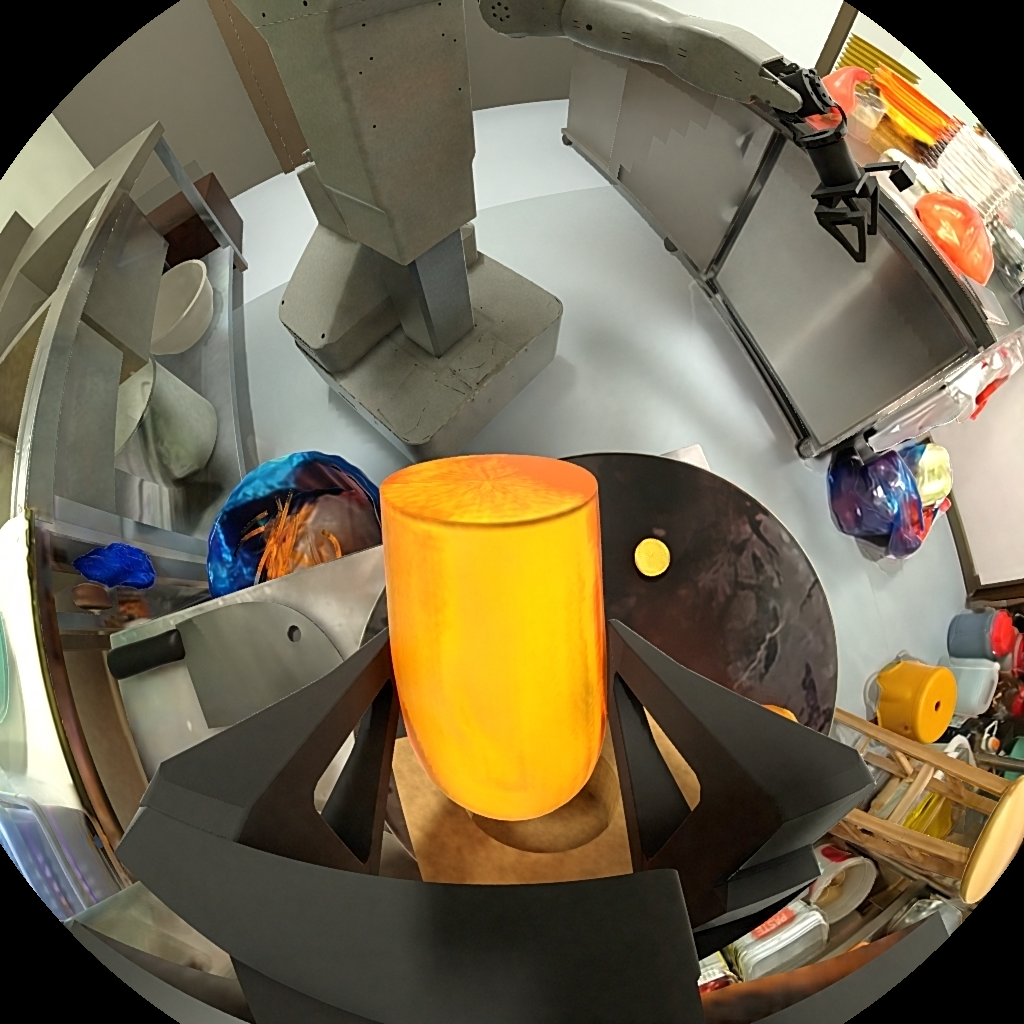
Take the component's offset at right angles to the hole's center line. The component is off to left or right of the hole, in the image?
Left
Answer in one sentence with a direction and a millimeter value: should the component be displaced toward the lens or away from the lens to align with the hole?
It should be displaced 8.7 mm away from the lens.
